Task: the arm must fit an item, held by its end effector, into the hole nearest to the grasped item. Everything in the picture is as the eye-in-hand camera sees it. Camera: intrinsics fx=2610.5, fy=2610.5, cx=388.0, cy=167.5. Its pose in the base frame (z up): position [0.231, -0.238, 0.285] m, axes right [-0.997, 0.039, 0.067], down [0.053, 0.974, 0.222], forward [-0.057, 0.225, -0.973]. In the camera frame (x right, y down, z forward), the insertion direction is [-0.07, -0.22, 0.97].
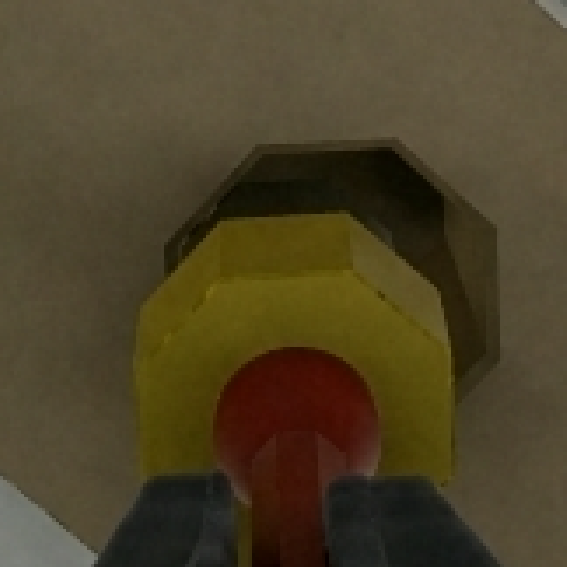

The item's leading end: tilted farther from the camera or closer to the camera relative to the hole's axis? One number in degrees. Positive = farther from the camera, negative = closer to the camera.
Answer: -3
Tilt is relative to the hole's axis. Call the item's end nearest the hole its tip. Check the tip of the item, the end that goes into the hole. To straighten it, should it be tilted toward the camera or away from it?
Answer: Away from it
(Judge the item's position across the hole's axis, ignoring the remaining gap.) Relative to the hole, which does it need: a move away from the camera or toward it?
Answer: away
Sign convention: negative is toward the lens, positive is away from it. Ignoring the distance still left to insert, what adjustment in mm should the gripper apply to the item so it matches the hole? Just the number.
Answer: 3.1
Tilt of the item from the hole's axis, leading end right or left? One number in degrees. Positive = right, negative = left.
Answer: 1
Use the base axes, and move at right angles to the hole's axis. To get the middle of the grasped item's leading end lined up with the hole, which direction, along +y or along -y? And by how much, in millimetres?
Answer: 2.8 mm +y
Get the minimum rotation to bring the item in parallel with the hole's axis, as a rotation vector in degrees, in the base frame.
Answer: [3, -1, 0]
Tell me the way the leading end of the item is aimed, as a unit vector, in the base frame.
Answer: [-0.02, -0.06, -1.00]
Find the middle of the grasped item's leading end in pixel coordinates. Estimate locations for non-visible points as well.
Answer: (289, 278)
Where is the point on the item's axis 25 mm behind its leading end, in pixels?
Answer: (295, 396)
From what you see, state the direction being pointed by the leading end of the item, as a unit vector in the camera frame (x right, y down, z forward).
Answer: [-0.05, -0.28, 0.96]
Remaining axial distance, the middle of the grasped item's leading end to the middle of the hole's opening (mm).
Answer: 2.3 mm
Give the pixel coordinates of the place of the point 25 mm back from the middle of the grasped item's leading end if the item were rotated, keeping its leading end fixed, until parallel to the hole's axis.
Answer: (300, 375)
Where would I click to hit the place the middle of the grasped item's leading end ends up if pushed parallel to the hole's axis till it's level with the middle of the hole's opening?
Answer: (288, 270)
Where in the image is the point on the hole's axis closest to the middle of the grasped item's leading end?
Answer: (335, 311)
